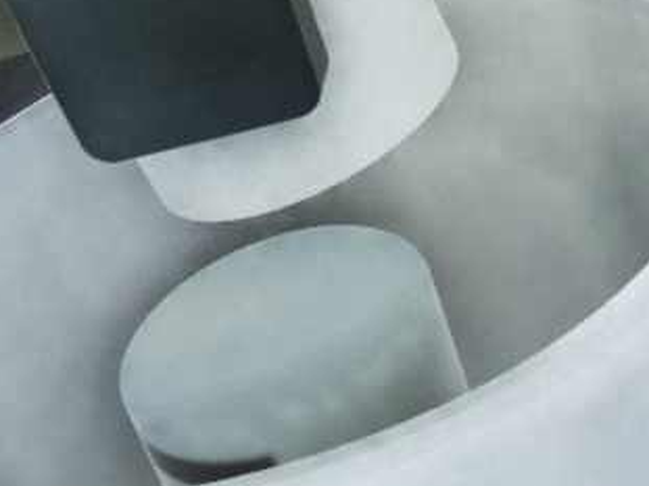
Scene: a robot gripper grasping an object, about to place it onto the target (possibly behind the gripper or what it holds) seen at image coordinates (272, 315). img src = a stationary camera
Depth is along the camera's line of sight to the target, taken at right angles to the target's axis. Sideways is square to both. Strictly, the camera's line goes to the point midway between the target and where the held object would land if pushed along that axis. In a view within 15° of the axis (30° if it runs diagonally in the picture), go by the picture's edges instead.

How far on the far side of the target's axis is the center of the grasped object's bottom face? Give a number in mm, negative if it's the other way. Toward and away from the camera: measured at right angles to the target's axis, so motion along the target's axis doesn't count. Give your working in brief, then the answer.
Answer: Lower end at (310, 116), target at (272, 315)
Gap along the axis ≈ 19.4 mm
Pushed straight on, it lands at (362, 263)
Its miss has a component of 12.9 px further from the camera
Scale that way ≈ 4.95 px/mm
Offset = 12.9 / 4.95 = 2.6 mm
Answer: 2.6
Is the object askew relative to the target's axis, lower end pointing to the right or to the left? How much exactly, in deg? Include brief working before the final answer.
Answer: Lower end at (310, 116)
10 mm back along its center line: (267, 38)
If it were straight, that would be at (280, 34)
The difference has a component of 14.1 px to the left
At about 9.96 px/mm, that's 14.1 / 9.96 = 1.4 mm
Its top leans asin(1.4 / 10) = 8° that way, so its lower end points to the right
Answer: Right, 8°
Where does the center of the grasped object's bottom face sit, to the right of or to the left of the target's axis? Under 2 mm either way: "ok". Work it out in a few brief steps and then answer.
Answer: Lower end at (310, 116), target at (272, 315)
Gap along the axis ≈ 19.4 mm
Pushed straight on, it lands at (362, 263)
Its miss has a component of 103.1 px to the right
Scale that way ≈ 9.41 px/mm
Offset = 103.1 / 9.41 = 11.0 mm
Answer: Right
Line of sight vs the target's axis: 57°
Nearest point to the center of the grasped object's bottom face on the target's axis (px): (212, 166)
